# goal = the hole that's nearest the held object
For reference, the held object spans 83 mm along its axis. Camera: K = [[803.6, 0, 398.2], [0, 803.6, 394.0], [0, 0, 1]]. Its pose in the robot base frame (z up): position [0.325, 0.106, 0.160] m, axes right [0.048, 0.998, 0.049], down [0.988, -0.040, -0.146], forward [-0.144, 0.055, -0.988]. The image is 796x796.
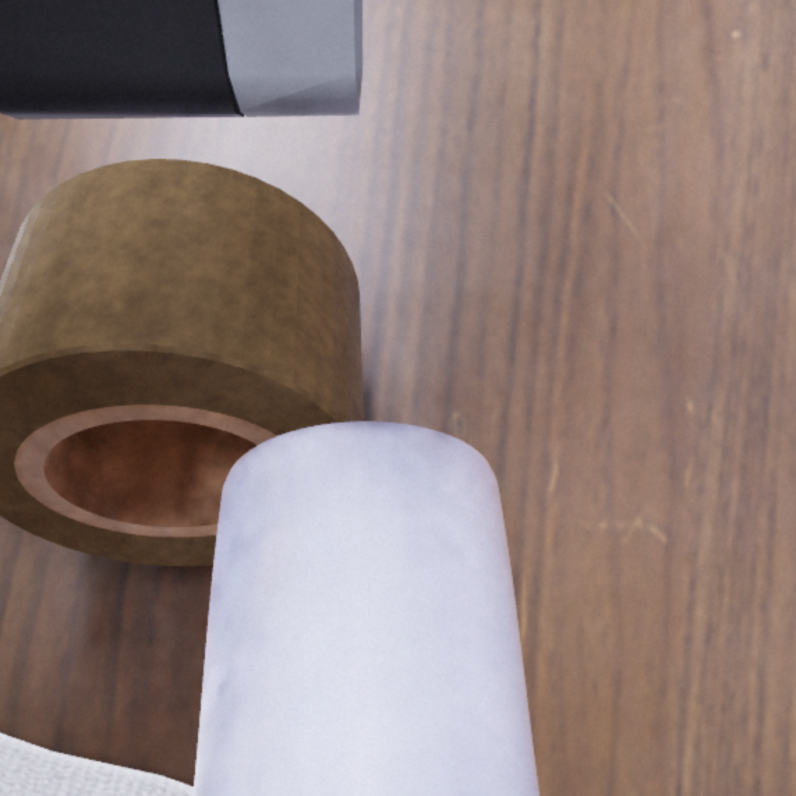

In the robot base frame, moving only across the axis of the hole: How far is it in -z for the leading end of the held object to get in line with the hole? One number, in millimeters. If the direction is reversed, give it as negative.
15.5
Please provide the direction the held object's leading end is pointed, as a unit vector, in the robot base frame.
[-0.86, 0.02, -0.50]
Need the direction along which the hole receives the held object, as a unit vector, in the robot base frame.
[-0.87, 0.02, -0.49]
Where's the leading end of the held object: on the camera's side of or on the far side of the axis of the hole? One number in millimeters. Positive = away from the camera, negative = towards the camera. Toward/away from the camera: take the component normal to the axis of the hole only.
-22.0
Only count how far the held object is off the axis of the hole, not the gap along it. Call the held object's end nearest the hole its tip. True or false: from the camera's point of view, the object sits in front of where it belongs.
True
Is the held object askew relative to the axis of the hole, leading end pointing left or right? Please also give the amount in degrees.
0°
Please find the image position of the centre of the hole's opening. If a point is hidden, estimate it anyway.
(166, 478)
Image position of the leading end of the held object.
(361, 485)
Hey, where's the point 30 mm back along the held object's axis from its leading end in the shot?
(366, 725)
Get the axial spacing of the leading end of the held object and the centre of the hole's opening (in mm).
13.2 mm
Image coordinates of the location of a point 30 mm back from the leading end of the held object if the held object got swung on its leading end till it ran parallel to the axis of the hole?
(367, 726)
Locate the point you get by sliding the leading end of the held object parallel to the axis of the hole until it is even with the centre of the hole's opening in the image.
(359, 404)
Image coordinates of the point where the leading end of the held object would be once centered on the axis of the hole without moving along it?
(154, 556)
